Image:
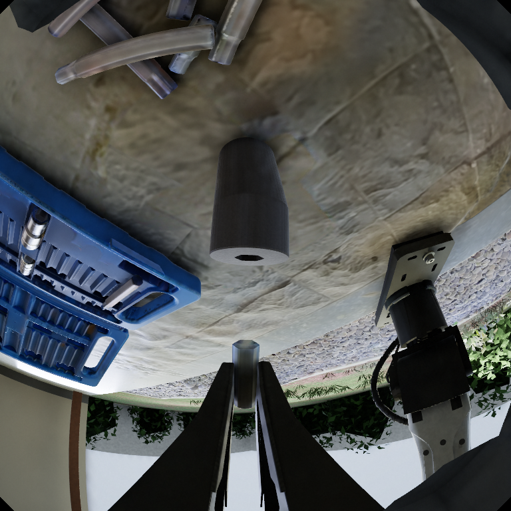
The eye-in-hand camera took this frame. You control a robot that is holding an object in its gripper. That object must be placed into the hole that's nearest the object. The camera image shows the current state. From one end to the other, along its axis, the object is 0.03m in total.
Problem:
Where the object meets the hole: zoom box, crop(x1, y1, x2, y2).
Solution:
crop(120, 220, 390, 490)
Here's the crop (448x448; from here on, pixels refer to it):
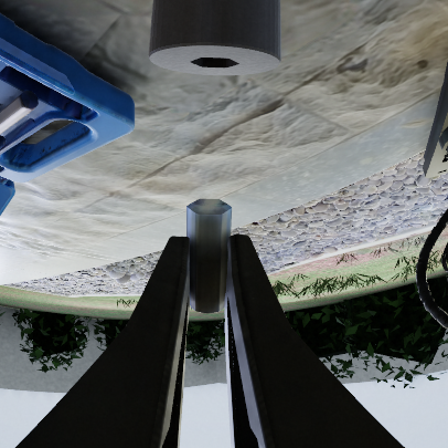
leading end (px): (209, 204)
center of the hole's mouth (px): (214, 62)
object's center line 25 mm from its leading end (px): (207, 289)
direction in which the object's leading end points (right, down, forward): [0.03, -1.00, 0.00]
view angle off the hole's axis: 77.2 deg
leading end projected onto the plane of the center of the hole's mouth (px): (213, 64)
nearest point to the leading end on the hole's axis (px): (209, 205)

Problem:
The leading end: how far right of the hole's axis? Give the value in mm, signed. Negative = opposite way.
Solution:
-0.2

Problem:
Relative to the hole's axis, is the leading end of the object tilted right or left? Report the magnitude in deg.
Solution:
left, 0.4 deg

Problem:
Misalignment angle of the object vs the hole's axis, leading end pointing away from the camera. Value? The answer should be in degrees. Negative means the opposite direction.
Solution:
-13.8

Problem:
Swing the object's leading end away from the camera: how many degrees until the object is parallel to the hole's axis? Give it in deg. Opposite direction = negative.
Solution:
13.8

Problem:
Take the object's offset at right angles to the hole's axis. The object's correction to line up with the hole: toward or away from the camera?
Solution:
Toward

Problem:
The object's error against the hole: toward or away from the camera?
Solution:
Away
